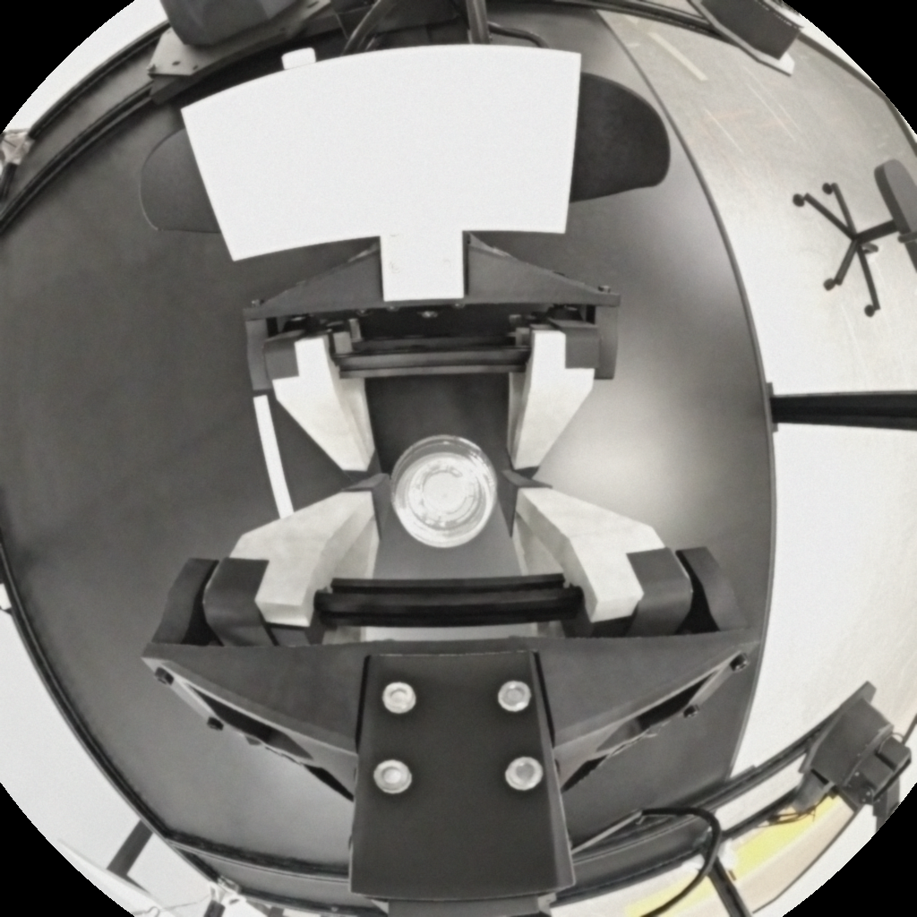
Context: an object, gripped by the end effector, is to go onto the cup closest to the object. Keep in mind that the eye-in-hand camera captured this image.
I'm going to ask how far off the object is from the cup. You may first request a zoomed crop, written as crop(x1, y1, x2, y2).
crop(340, 350, 560, 570)
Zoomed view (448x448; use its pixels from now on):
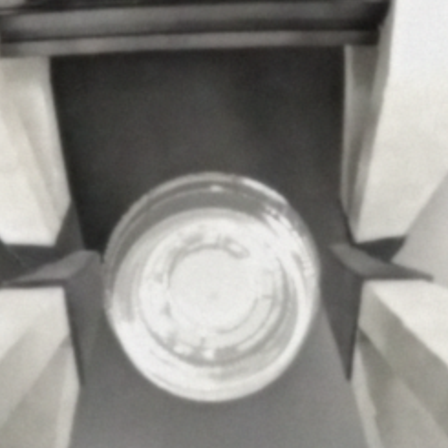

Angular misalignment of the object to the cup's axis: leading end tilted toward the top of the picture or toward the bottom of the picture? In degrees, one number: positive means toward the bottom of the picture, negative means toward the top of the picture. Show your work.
Leading end at x=211, y=285
10 mm back along its center line: x=211, y=297
If it were straight, that would be at x=211, y=293
The difference has a component of 3.3 px toward the bottom of the picture
At about 4.84 px/mm, that's 3.3 / 4.84 = 0.7 mm
Its back end leans asin(0.7 / 10) = 4° that way, so its leading end points toward the top of the picture
So: -4

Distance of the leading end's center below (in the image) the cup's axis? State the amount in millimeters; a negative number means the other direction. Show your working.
Leading end at x=211, y=285, cup at x=211, y=308
Gap along the axis ≈ 4.2 mm
Pushed straight on, it lands at x=212, y=281
Its miss has a component of 26.3 px toward the top of the picture
Scale that way ≈ 4.44 px/mm
Offset = 26.3 / 4.44 = 5.9 mm
So: -5.9
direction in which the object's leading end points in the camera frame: [-0.04, -0.17, 0.99]
